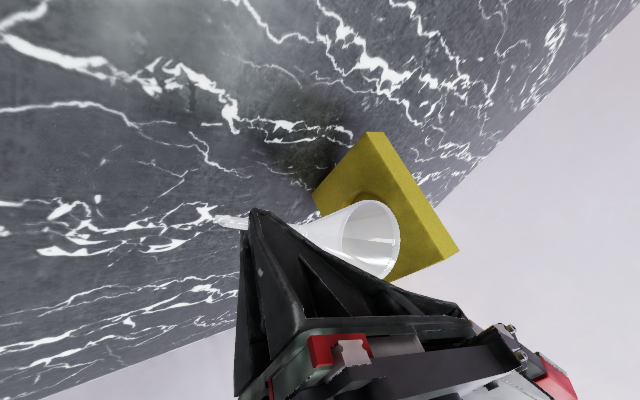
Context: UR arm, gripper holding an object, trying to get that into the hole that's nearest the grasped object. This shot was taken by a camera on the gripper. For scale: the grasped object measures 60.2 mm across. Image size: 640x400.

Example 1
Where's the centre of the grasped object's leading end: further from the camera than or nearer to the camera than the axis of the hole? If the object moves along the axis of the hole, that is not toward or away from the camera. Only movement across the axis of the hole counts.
nearer

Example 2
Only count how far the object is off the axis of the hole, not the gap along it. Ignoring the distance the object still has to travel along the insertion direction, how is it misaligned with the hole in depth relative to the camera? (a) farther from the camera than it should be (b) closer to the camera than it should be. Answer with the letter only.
b

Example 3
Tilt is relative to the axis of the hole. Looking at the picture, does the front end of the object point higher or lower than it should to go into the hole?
lower

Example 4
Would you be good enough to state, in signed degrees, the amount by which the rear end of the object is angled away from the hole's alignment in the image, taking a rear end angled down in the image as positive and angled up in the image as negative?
-19°
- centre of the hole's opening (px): x=365, y=228
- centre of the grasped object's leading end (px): x=367, y=240
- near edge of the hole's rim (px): x=395, y=217
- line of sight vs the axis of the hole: 44°
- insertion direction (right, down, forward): [0.77, -0.14, 0.62]
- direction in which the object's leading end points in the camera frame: [0.82, 0.18, 0.54]
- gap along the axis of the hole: 11.4 mm
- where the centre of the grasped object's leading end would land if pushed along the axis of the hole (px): x=376, y=237
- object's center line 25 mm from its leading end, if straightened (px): x=342, y=249
